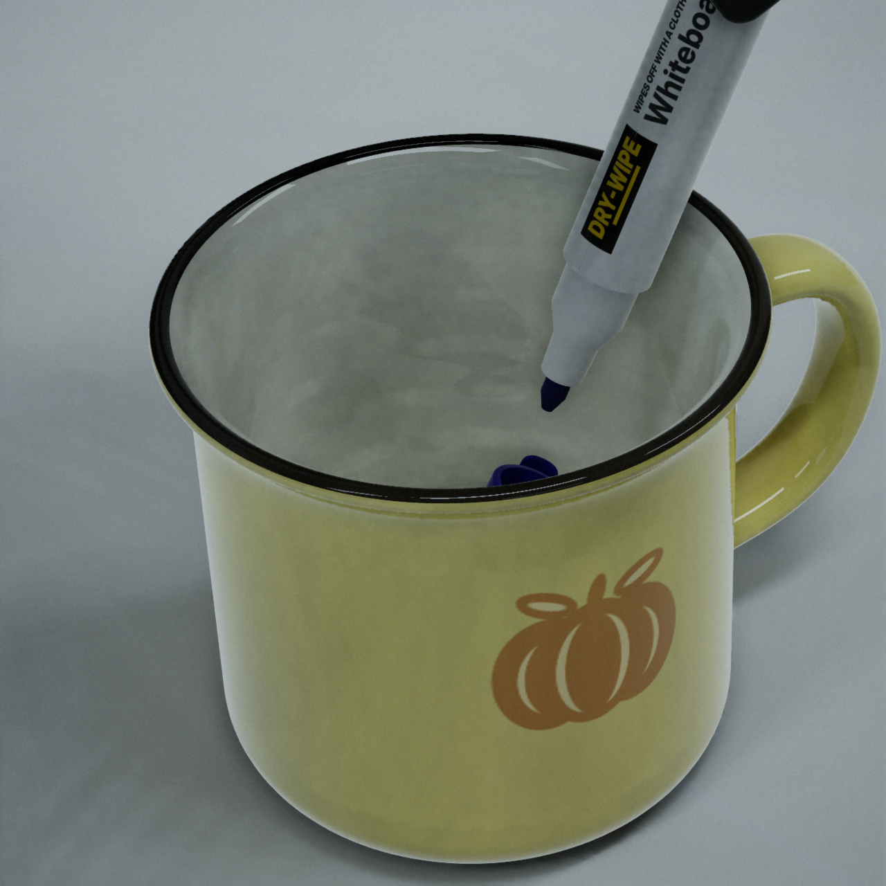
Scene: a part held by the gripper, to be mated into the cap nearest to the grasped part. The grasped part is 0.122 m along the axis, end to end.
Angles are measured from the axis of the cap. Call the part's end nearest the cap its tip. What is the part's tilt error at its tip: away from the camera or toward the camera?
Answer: The tip is off by 4° away from the camera.
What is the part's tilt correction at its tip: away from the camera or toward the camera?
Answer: The tip needs 4° toward the camera.
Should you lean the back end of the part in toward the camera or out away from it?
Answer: away
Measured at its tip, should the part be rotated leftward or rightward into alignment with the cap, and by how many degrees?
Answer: Leftward, 5°
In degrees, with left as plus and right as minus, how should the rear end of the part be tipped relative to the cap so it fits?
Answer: -5°
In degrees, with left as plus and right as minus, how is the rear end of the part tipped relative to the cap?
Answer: +5°
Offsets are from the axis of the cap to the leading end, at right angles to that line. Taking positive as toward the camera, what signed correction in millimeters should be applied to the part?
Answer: +1.8 mm
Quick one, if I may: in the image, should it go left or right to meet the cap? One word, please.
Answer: right
